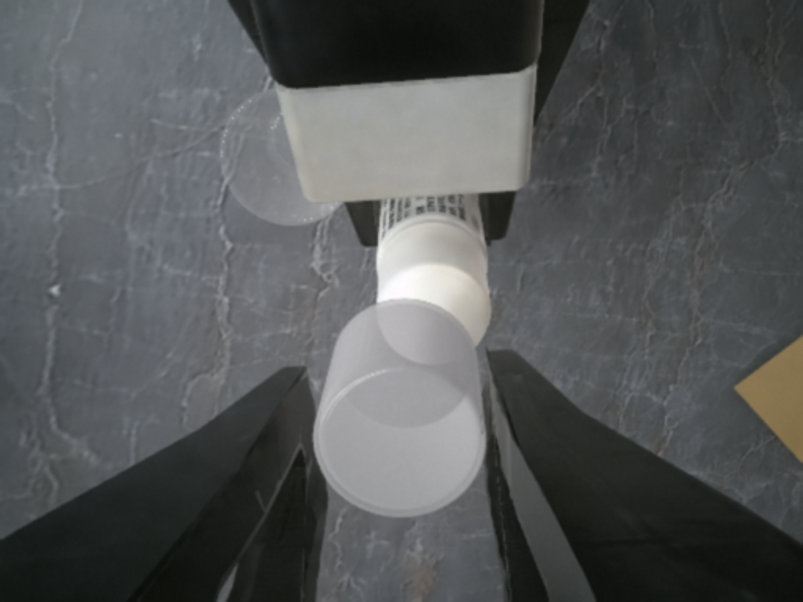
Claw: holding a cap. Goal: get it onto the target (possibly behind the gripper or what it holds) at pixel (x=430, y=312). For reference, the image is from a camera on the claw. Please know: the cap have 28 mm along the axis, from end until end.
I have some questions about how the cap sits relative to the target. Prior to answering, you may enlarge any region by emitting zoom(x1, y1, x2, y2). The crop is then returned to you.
zoom(240, 210, 510, 480)
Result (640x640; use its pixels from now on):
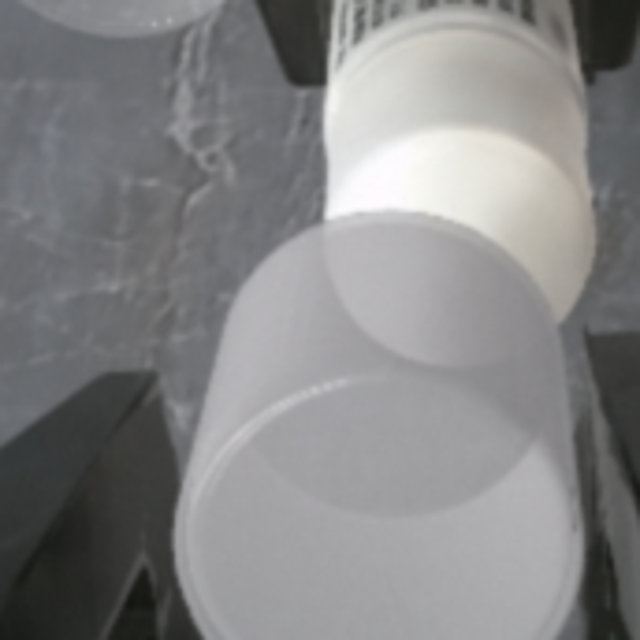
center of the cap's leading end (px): [391, 371]
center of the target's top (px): [451, 243]
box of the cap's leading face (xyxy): [220, 209, 564, 524]
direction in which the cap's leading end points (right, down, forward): [0.03, -0.34, 0.94]
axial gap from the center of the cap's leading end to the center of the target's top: 20.9 mm
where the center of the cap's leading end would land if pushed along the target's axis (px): [399, 266]
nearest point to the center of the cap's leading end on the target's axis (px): [450, 346]

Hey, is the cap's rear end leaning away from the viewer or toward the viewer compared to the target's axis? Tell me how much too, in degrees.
0°

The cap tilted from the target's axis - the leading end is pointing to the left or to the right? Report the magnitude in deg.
0°

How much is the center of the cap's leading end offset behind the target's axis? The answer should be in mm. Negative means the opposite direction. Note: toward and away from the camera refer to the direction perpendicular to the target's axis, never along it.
2.3
